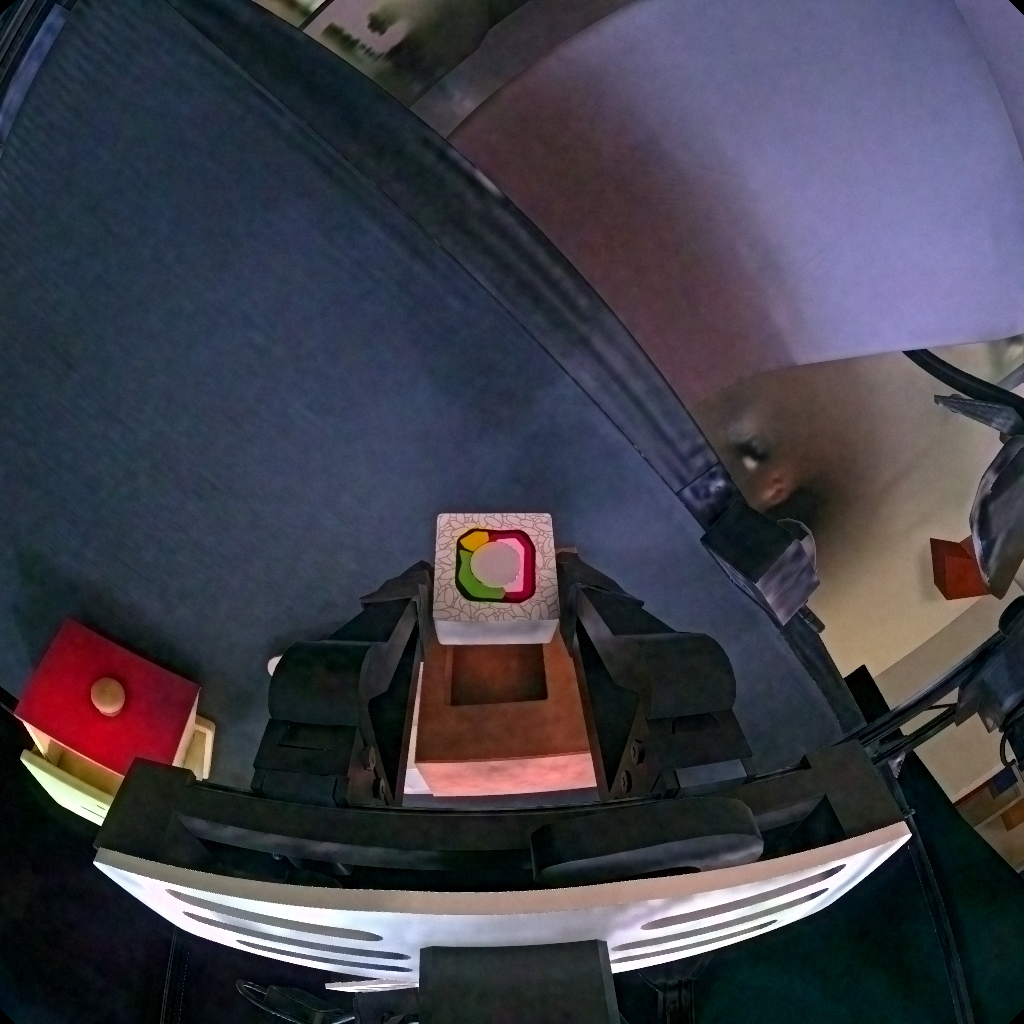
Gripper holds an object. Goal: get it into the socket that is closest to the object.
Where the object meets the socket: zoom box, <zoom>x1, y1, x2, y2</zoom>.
<zoom>400, 470, 680, 750</zoom>
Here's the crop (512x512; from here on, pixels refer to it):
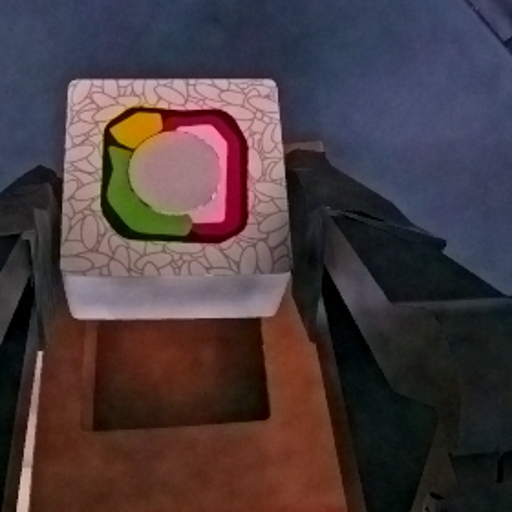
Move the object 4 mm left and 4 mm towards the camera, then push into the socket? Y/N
No. Swing the object's tail end 4.3° left and 20.0° away from the camera, pivoting on its leading end. Then make that move, and push it straight in.
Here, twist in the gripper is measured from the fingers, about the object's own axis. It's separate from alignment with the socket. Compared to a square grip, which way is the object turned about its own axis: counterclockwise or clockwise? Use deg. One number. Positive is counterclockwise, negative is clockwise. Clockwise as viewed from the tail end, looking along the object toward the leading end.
0.2
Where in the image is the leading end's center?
(172, 225)
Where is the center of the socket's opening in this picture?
(173, 350)
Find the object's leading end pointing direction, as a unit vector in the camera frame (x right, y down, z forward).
[-0.05, 0.56, 0.83]
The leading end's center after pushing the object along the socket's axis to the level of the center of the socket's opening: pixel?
(188, 333)
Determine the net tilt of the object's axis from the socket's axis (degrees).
20.5°
